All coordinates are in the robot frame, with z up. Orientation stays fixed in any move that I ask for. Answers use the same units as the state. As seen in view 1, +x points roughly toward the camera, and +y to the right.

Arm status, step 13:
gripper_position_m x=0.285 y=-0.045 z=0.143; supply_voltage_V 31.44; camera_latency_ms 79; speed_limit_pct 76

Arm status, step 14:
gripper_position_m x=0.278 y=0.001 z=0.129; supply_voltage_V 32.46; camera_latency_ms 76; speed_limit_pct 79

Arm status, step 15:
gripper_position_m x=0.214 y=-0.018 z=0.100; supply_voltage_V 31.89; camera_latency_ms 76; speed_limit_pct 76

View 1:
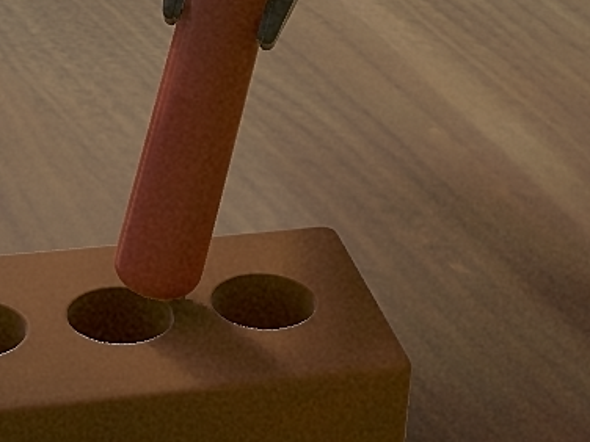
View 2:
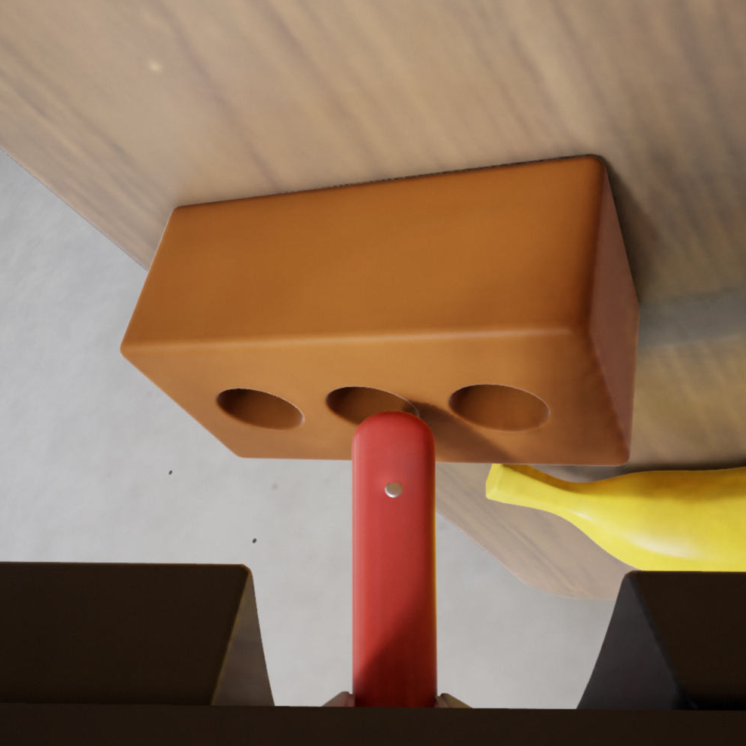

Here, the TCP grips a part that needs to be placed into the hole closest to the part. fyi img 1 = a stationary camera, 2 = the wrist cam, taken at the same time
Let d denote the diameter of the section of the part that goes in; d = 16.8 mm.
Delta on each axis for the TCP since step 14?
x=-0.064 y=-0.019 z=-0.029

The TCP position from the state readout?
x=0.214 y=-0.018 z=0.100

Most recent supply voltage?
31.89 V

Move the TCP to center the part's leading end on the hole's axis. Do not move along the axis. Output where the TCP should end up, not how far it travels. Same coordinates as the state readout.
x=0.219 y=-0.023 z=0.100
